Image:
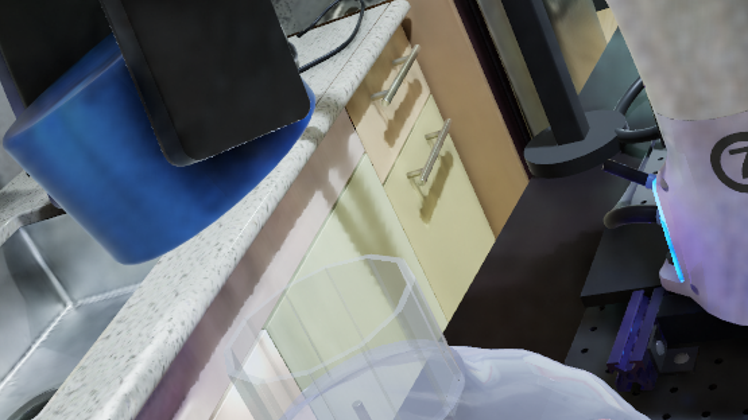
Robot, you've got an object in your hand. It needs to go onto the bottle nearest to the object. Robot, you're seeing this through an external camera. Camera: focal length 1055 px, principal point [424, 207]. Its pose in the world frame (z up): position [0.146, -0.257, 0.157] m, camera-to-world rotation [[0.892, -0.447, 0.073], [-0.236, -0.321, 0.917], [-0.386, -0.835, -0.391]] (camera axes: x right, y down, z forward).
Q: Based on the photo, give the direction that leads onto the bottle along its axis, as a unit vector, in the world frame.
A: [0.00, 0.00, -1.00]

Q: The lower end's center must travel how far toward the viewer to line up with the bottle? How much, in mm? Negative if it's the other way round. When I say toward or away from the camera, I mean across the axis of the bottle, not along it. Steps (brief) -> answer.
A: Lower end at [219, 178], bottle at [317, 315]
Gap along the axis ≈ 28.8 mm
Pushed straight on, it lands at [295, 318]
Its miss has a component of 8.0 px away from the viewer
Scale that way ≈ 2.49 px/mm
Offset = 8.0 / 2.49 = 3.2 mm
Answer: +3.2

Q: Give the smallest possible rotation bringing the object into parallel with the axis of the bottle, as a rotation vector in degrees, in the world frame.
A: [1, 13, 0]

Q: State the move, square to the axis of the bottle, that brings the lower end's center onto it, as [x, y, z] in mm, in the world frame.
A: [3.8, -2.9, 0.0]

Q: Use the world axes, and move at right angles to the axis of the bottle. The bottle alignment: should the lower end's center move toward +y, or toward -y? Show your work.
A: Move to the right ≈ 3.5 mm, along [1.00, 0.08, 0.00]
Move away from the viewer ≈ -3.2 mm, along [-0.08, 1.00, 0.00]
y: 3.5 × 0.08 + -3.2 × 1.0 = -2.9 mm
Answer: -y

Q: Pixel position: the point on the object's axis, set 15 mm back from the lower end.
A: [156, 109]

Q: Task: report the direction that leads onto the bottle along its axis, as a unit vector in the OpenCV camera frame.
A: [0.39, 0.84, 0.39]

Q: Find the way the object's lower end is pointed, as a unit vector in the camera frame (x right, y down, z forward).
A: [0.58, 0.72, 0.39]

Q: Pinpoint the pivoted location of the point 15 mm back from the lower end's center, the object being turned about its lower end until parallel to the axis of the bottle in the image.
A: [175, 97]
